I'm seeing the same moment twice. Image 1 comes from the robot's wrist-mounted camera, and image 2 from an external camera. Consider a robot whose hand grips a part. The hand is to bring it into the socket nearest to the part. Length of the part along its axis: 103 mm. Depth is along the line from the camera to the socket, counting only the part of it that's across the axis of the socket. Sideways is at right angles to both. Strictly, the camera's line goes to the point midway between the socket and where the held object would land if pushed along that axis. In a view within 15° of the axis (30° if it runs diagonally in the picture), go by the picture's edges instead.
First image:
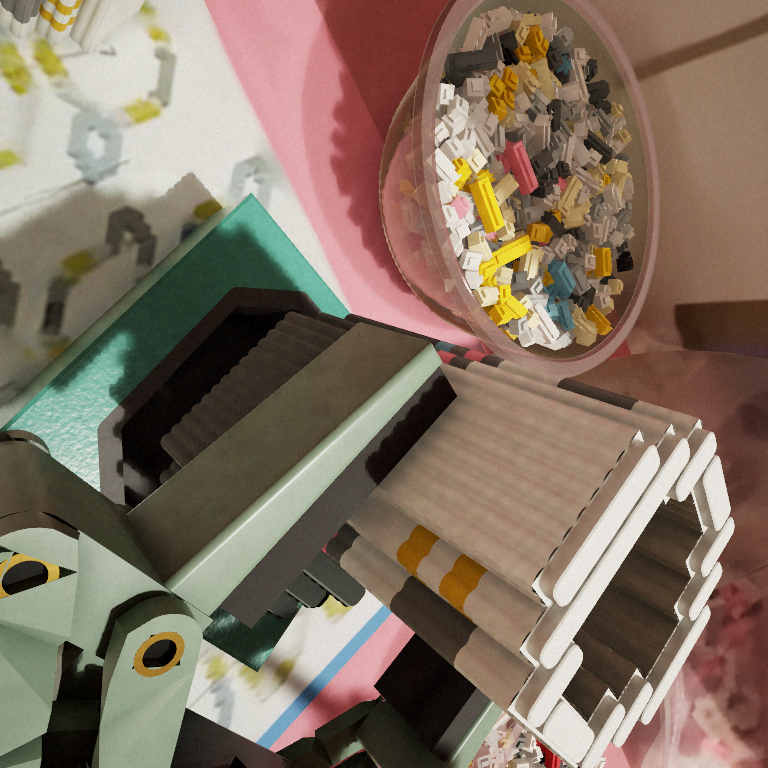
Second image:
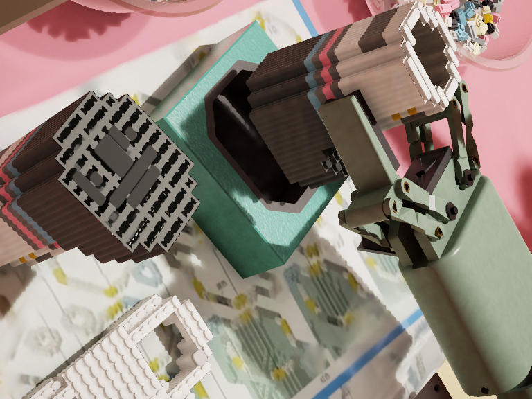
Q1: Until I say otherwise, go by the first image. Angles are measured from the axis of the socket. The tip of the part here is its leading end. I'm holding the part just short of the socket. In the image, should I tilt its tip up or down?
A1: Down

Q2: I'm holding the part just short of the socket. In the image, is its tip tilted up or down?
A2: Up

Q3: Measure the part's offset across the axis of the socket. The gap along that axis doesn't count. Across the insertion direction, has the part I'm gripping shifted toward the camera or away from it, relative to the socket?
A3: It has shifted away from the camera.

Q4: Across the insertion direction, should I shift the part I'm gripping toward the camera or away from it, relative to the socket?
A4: I should shift it toward the camera.

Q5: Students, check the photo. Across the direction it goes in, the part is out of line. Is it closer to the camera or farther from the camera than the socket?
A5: Farther

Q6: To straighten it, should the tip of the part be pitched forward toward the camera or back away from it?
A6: The tip should be pitched back away from the camera.

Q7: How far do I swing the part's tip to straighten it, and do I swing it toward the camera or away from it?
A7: 3°, away from the camera

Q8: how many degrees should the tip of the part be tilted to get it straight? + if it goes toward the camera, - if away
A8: -3°
